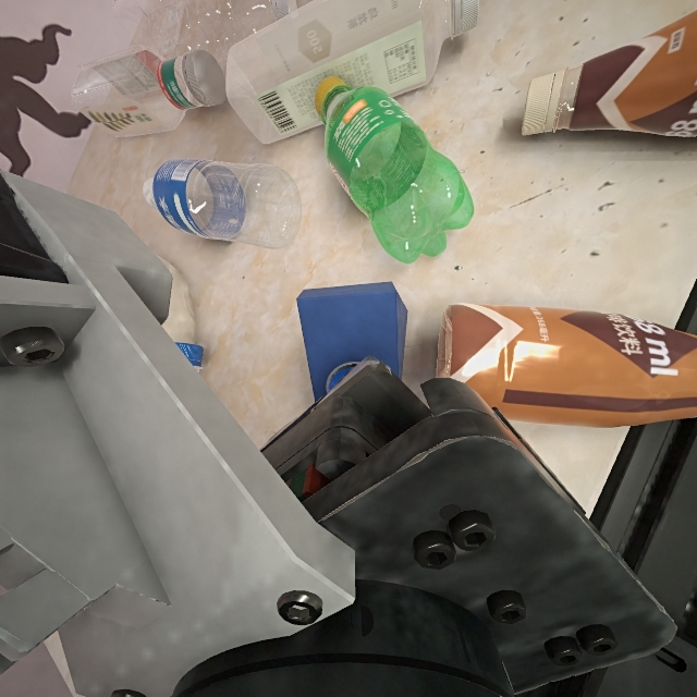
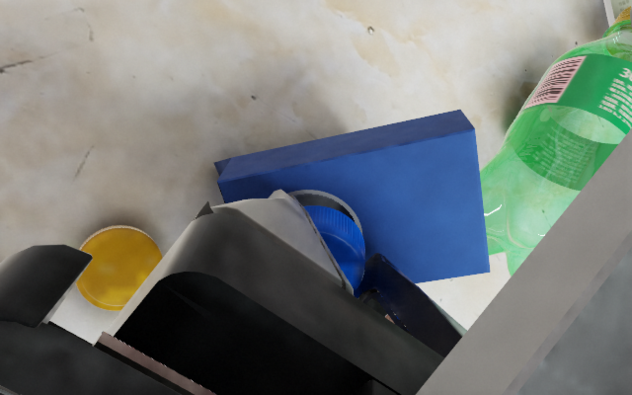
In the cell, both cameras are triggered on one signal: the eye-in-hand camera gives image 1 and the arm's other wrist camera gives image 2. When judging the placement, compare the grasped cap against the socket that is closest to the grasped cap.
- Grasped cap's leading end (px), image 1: (355, 391)
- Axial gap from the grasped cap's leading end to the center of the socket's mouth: 6.9 mm
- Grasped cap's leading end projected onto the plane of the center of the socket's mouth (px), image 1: (355, 384)
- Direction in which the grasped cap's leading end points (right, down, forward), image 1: [0.01, -0.41, 0.91]
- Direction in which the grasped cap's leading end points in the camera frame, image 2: [0.05, -0.46, 0.89]
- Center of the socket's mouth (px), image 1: (355, 387)
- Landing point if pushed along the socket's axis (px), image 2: (317, 236)
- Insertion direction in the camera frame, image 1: [0.04, -0.42, 0.91]
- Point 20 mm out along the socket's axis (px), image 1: (354, 410)
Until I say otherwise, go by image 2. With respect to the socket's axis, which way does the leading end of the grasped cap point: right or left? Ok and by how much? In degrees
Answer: 1° left
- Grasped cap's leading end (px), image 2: (315, 248)
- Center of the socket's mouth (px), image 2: (310, 237)
